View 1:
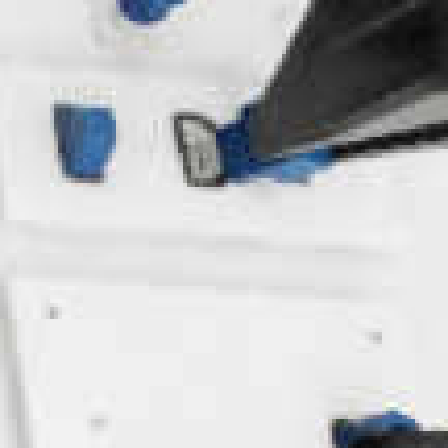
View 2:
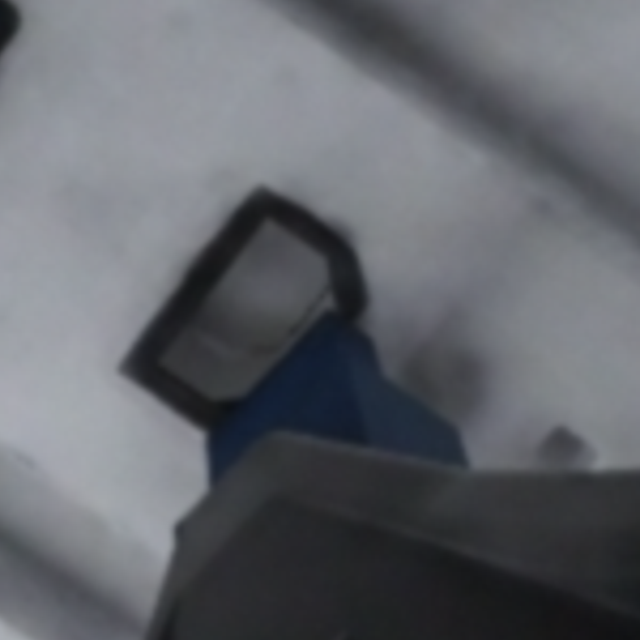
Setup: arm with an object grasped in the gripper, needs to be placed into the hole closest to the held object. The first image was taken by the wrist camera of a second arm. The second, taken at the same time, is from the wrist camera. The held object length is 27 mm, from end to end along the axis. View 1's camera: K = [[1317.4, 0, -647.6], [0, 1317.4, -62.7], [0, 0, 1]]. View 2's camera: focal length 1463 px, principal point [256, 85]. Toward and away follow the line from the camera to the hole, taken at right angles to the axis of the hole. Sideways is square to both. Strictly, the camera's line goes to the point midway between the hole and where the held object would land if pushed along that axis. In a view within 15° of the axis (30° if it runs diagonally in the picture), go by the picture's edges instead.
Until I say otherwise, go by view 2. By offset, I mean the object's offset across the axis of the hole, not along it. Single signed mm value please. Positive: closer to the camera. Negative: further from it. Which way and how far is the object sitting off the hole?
-4.7

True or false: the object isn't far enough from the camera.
False

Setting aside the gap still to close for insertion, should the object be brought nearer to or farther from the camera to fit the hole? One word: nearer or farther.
nearer

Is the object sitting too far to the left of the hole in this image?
No

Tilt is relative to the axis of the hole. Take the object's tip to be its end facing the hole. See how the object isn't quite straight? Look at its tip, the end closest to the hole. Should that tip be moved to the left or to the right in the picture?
Right

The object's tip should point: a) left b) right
b
